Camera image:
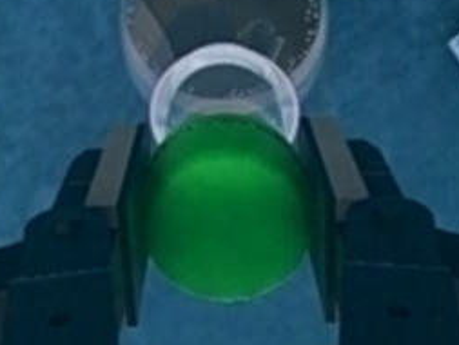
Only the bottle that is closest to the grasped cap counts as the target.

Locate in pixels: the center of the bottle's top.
(224, 151)
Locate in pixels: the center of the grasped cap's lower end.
(225, 186)
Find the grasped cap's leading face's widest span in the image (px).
159 px
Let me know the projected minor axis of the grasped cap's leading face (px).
143 px
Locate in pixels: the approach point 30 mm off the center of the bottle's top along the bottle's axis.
(225, 236)
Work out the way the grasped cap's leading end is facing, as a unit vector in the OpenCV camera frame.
[0.03, -0.32, 0.95]
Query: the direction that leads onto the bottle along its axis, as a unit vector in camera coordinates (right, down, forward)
[0.05, -0.39, 0.92]
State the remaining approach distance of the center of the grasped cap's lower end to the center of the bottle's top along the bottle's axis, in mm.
11.1 mm
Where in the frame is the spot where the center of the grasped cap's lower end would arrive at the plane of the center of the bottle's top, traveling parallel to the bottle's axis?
(224, 158)
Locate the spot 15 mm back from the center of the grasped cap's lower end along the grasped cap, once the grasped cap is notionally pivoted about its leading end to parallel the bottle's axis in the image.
(225, 231)
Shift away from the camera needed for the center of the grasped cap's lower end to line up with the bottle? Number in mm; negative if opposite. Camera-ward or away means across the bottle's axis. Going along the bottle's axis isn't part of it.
-1.6
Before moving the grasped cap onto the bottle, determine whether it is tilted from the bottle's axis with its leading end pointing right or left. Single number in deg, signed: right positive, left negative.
-0.9
